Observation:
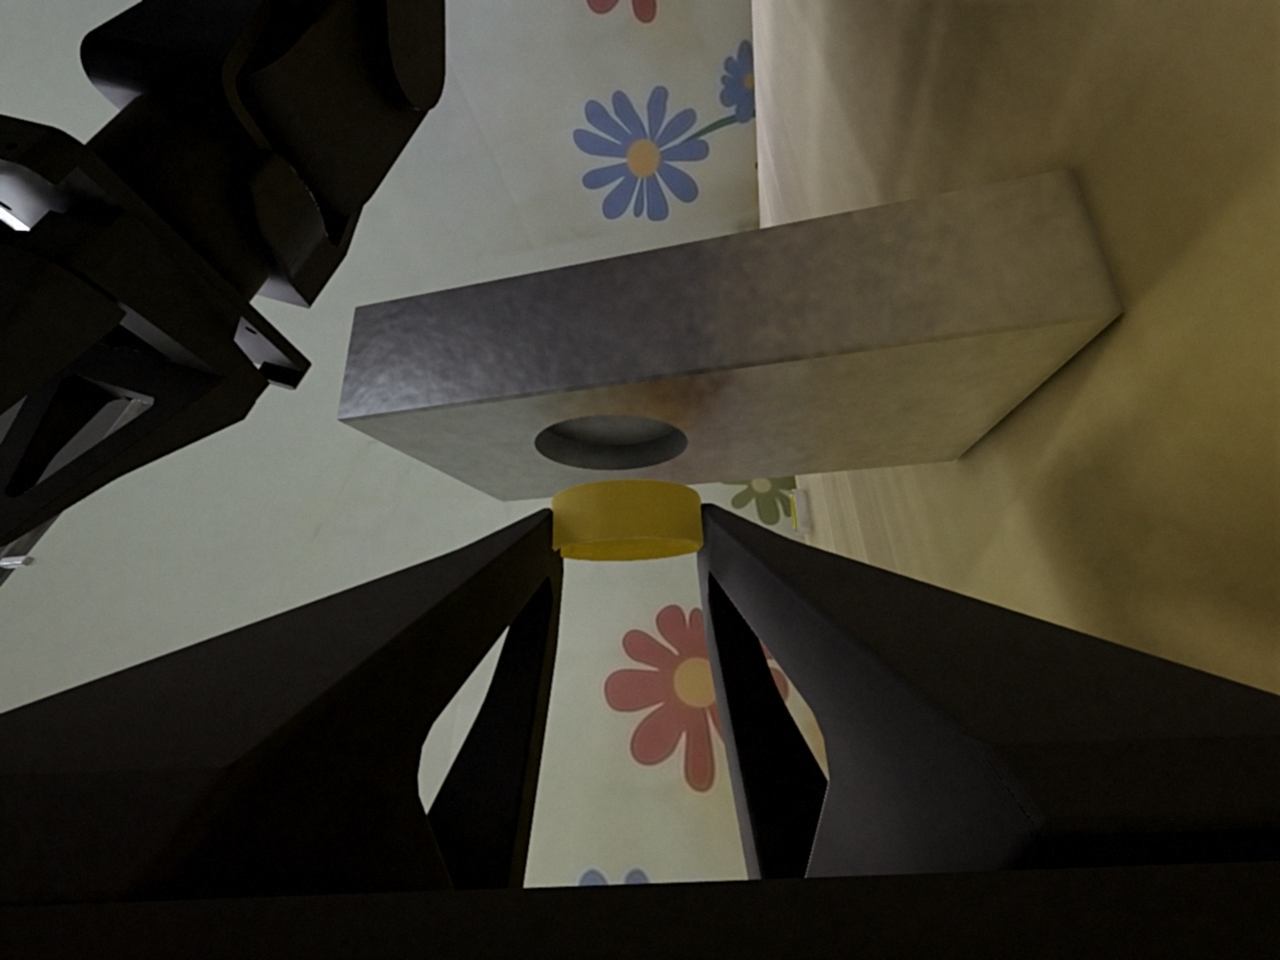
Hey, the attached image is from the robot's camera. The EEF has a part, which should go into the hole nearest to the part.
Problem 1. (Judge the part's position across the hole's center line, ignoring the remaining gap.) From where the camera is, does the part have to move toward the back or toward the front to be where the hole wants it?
front
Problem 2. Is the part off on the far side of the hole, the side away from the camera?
Yes
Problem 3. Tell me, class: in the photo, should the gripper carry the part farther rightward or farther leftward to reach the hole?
It should carry it farther leftward.
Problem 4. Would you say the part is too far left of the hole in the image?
No
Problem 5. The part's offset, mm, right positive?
2.6 mm
